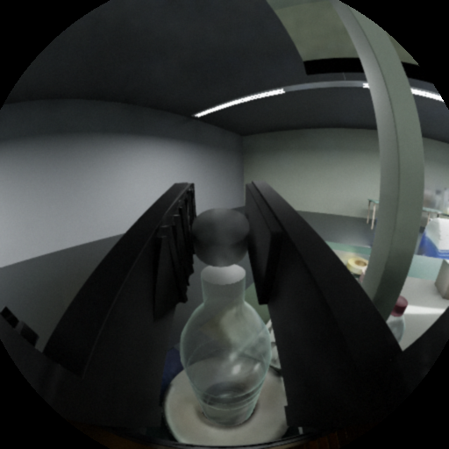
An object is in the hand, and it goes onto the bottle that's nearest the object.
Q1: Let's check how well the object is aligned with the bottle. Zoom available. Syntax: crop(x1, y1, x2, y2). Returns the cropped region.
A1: crop(160, 190, 280, 310)
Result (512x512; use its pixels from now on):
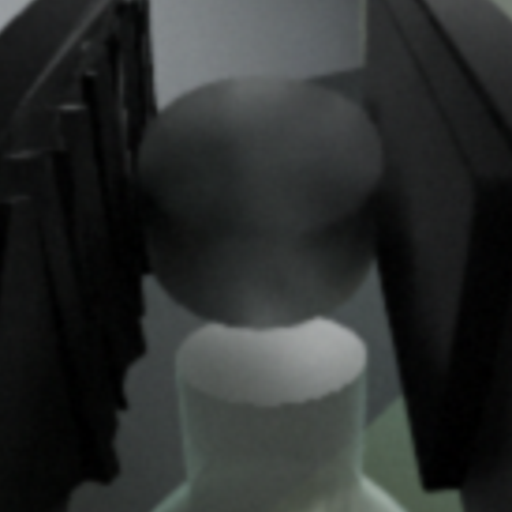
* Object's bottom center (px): [261, 242]
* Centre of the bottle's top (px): [270, 353]
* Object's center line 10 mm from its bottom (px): [260, 174]
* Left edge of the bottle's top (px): [175, 355]
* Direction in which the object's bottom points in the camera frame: [0.00, 0.77, 0.64]
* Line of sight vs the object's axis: 42.7 degrees
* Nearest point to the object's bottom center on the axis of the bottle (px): [267, 243]
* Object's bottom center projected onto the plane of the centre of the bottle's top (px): [265, 352]
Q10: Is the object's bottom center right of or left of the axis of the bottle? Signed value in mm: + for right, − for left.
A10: -1
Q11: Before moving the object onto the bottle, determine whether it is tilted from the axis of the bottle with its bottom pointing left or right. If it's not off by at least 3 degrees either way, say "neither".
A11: neither
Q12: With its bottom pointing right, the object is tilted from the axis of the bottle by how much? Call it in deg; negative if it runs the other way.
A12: -0.6
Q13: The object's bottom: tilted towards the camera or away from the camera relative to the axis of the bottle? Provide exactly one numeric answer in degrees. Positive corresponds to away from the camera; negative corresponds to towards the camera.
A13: 26.9
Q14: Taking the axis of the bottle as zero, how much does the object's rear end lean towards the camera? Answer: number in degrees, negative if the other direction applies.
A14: 26.9
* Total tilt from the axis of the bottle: 26.9 degrees
